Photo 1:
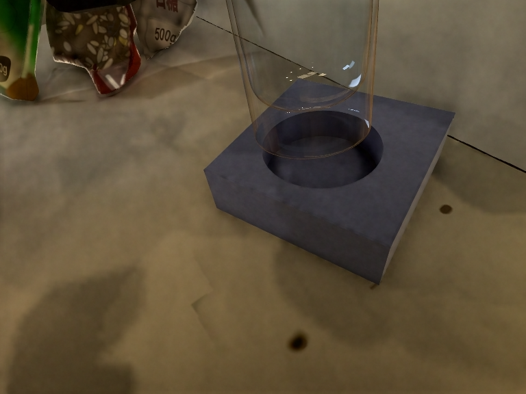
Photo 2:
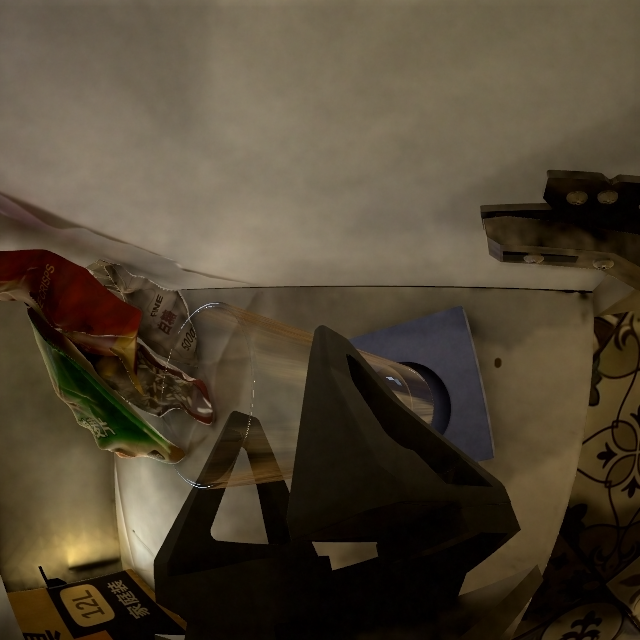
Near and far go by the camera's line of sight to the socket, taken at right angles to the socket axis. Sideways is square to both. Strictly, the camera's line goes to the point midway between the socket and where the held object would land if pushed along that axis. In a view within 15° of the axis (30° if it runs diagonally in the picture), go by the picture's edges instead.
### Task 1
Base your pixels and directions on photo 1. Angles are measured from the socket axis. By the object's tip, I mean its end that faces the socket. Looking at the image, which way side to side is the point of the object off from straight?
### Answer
Right

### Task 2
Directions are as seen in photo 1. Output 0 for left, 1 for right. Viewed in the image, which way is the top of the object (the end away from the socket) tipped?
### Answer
0

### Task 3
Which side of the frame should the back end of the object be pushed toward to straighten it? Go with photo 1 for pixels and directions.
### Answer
Right

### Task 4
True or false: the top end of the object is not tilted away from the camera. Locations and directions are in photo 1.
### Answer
False

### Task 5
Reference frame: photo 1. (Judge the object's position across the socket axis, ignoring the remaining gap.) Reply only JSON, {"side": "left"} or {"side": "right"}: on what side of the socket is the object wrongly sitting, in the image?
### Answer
{"side": "left"}

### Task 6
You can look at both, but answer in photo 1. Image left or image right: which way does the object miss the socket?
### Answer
Image left

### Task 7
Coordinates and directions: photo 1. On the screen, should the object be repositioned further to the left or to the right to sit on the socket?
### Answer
It should be repositioned further to the right.

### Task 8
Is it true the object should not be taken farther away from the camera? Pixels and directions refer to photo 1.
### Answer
Yes

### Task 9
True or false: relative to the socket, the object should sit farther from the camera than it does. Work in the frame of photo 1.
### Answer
False
